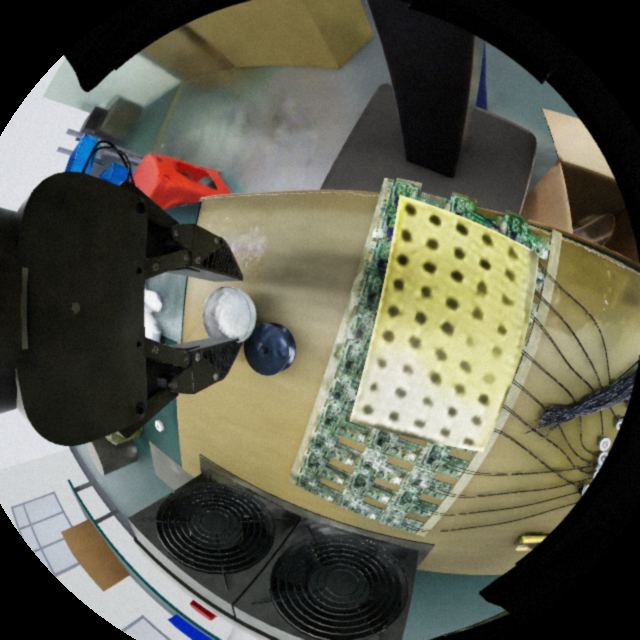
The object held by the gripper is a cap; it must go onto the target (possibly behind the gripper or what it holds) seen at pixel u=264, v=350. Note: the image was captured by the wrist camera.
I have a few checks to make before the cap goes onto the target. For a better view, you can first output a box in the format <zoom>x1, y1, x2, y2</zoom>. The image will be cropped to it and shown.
<zoom>160, 210, 360, 410</zoom>
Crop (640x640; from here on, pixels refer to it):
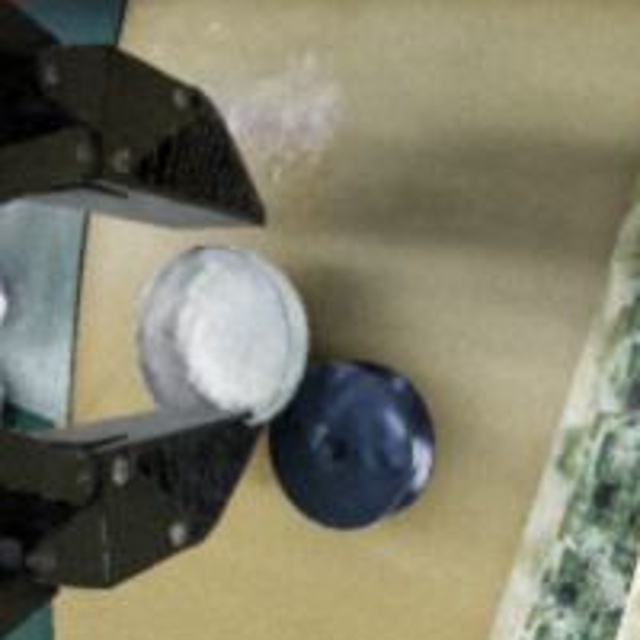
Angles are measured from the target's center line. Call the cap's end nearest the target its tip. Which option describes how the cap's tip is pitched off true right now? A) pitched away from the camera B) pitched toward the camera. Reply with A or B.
A
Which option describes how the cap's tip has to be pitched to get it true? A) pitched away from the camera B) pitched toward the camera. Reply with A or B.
B
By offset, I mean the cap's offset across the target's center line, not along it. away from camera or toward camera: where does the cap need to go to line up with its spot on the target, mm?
toward camera, 24.4 mm
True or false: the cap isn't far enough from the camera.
False
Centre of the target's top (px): (333, 448)
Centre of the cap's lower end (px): (226, 340)
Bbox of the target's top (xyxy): [267, 364, 407, 530]
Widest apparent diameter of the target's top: 168 px
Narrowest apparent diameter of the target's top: 136 px
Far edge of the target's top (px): (268, 454)
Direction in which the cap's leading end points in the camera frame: [0.20, -0.05, 0.98]
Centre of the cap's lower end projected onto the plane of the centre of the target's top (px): (240, 339)
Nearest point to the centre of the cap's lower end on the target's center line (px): (320, 451)
